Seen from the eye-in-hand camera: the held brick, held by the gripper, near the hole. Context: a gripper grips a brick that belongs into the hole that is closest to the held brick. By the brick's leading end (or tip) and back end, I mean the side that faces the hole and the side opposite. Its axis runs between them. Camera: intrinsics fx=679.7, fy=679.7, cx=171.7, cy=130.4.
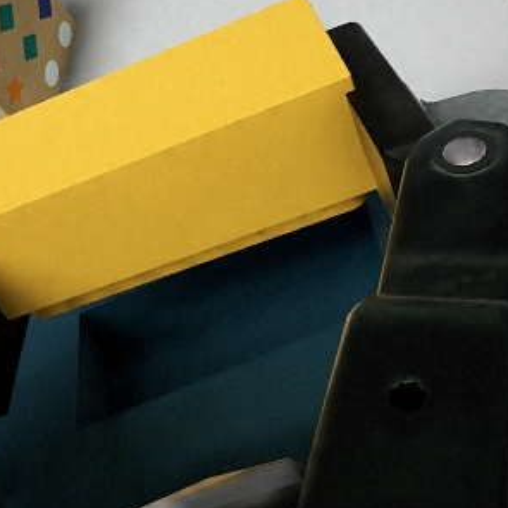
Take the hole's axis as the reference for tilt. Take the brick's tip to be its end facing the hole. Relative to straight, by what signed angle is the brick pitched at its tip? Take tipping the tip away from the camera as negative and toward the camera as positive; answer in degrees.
-7.1°
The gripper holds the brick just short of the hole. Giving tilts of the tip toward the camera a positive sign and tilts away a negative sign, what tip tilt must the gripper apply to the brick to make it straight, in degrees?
+7.1°
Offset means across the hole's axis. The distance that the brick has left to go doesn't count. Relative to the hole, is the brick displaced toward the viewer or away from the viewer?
Toward the viewer
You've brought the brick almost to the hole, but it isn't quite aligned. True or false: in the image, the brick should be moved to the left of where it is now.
False
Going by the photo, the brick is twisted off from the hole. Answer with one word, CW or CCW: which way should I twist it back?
CCW
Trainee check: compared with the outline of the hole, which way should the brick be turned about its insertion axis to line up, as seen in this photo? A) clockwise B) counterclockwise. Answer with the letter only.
B
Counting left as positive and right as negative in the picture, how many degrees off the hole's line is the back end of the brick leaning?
3.6°
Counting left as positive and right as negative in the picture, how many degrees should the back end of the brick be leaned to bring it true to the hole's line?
-3.6°
